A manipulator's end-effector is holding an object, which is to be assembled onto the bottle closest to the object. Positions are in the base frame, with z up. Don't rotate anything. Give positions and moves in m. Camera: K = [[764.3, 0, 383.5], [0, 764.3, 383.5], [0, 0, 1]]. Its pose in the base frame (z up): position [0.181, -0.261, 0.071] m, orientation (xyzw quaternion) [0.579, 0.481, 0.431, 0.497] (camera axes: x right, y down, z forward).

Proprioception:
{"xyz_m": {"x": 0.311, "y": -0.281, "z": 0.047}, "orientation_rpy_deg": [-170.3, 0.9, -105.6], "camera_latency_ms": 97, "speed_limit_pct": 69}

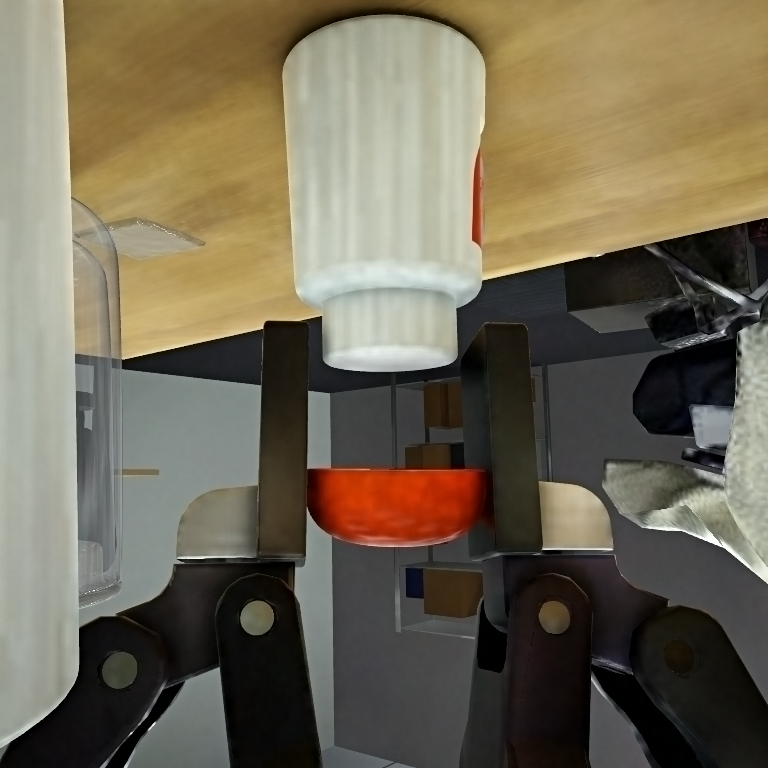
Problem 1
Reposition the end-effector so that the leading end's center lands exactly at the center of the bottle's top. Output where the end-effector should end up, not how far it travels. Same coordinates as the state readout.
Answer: {"x": 0.308, "y": -0.281, "z": 0.030}

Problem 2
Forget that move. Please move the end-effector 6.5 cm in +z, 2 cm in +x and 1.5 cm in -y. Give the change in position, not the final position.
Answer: {"x": 0.020, "y": -0.015, "z": 0.065}
